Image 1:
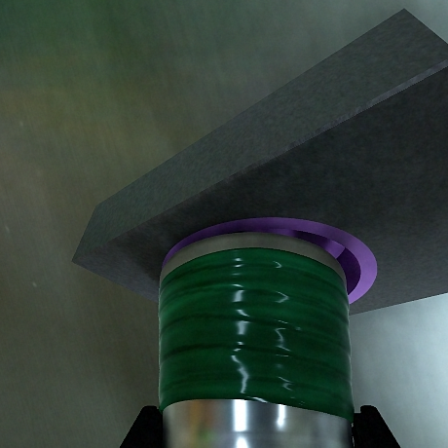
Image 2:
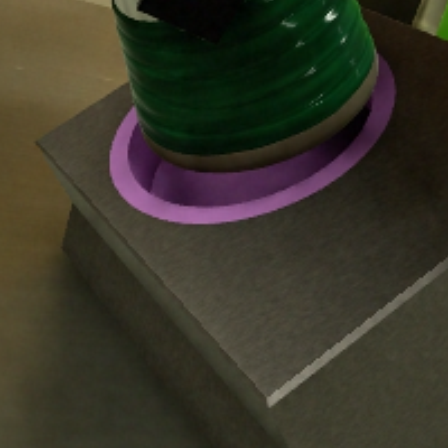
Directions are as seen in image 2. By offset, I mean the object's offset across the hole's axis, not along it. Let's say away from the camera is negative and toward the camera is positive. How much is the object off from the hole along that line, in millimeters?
-4.3 mm
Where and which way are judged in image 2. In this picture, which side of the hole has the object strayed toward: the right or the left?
It has strayed toward the right.
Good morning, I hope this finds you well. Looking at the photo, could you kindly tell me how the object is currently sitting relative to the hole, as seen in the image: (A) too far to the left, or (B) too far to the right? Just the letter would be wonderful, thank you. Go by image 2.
B
